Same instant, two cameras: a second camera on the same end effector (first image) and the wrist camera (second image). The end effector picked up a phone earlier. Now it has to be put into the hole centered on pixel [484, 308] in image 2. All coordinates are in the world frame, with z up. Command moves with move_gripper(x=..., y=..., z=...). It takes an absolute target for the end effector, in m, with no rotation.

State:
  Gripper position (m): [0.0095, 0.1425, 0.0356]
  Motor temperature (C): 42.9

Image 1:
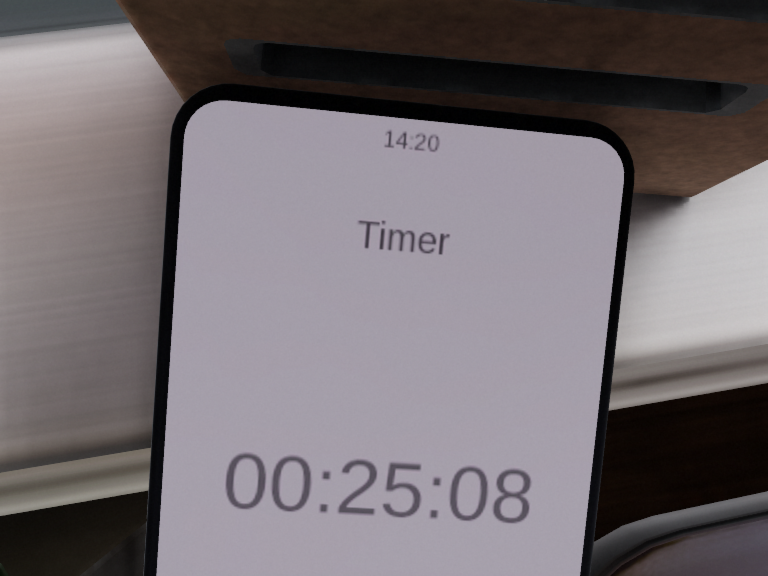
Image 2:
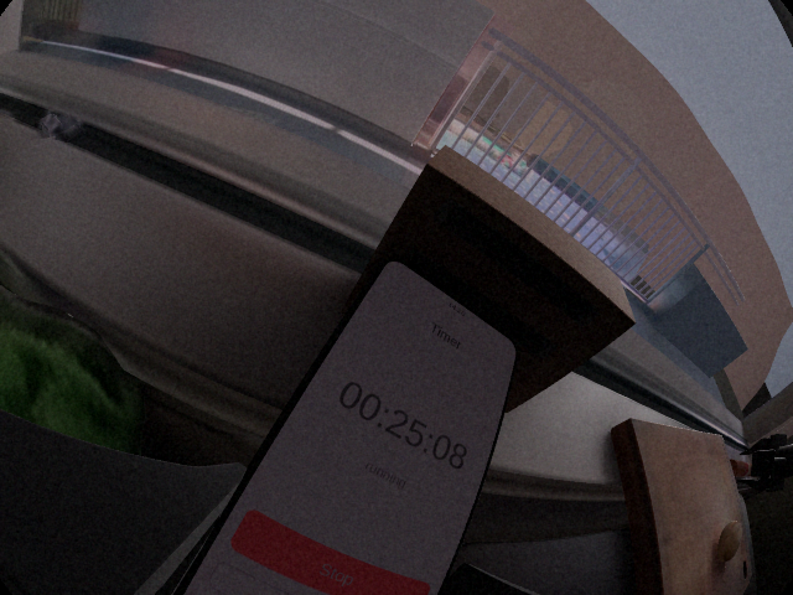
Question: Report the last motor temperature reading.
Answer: 42.9 C
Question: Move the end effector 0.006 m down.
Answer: move_gripper(x=0.0095, y=0.1425, z=0.0296)
